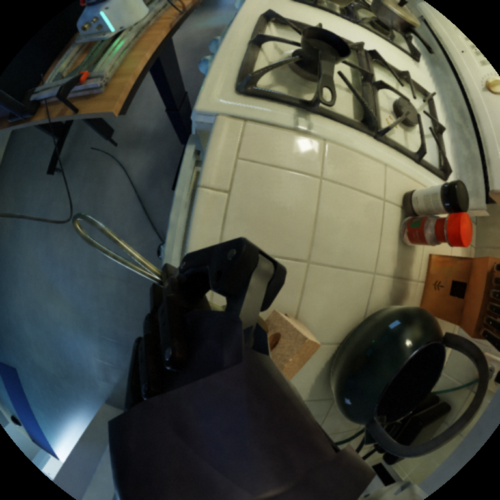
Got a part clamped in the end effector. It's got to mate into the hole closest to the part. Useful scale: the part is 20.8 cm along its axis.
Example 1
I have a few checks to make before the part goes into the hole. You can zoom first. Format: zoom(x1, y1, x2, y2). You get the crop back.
zoom(210, 300, 310, 400)
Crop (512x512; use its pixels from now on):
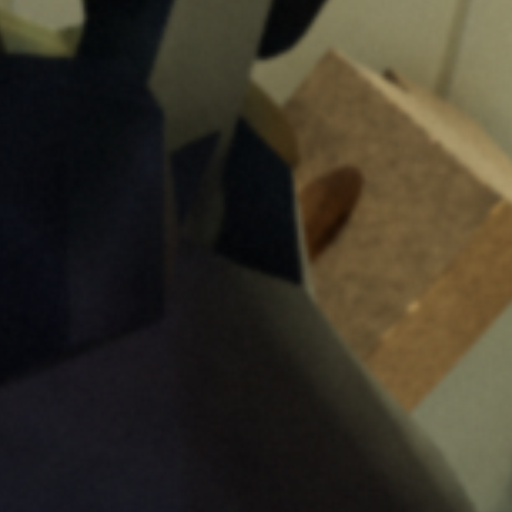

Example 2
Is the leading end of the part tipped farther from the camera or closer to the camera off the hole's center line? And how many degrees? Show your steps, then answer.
If it were straight, the part would be seen about 35° from end-on
It's seen about 55° from end-on
Its rear end leans 55 - 35 = 20° farther from the camera, so its leading end points closer to the camera
Answer: closer, 20°

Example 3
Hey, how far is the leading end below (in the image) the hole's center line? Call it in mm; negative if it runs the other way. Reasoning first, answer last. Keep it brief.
Leading end at (290, 183), hole at (300, 231)
Gap along the axis ≈ 5.5 mm
Pushed straight in, it lands at (305, 189)
Its miss has a component of 40.7 px up in the image
Scale that way ≈ 5.01 px/mm
Offset = 40.7 / 5.01 = 8.1 mm
Answer: -8.1

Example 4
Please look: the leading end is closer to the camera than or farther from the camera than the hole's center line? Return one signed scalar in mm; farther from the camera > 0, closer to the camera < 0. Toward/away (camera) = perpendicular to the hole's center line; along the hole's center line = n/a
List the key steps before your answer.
Leading end at (290, 183), hole at (300, 231)
Gap along the axis ≈ 5.5 mm
Pushed straight in, it lands at (305, 189)
Its miss has a component of 11.1 px farther from the camera
Scale that way ≈ 4.21 px/mm
Offset = 11.1 / 4.21 = 2.6 mm
Answer: 2.6

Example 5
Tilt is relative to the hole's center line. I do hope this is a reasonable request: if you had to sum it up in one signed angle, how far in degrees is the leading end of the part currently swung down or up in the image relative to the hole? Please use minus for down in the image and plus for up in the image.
-3°
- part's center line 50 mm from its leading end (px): (74, 78)
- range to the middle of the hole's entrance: 21.6 cm
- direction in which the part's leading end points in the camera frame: [0.78, 0.54, 0.32]
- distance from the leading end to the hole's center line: 8.5 mm
